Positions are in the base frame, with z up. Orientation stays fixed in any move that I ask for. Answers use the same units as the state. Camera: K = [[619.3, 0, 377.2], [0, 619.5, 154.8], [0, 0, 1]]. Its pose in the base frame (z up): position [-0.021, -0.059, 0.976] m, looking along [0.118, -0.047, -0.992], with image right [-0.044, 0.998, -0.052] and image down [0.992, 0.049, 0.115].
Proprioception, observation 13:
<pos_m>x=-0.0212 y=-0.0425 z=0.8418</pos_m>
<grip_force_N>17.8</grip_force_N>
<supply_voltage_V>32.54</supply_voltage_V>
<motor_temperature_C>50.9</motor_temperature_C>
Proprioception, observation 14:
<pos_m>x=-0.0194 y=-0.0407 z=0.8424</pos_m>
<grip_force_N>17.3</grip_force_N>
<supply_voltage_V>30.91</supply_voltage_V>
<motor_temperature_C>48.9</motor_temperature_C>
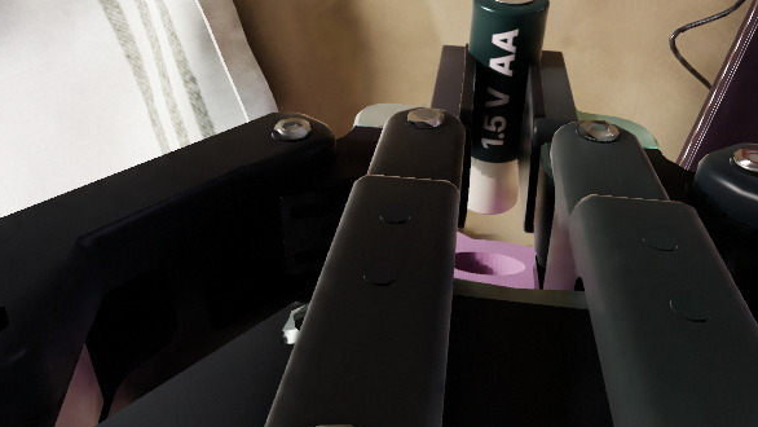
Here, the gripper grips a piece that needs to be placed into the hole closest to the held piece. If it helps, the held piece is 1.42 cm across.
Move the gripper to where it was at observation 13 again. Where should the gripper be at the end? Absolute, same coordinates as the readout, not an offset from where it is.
x=-0.0212 y=-0.0425 z=0.8418

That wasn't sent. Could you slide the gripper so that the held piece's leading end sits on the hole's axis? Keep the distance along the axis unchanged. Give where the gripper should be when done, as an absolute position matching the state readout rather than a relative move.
x=-0.0194 y=-0.0396 z=0.8374

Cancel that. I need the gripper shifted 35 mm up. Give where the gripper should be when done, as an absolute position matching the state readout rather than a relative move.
x=-0.0194 y=-0.0407 z=0.8774
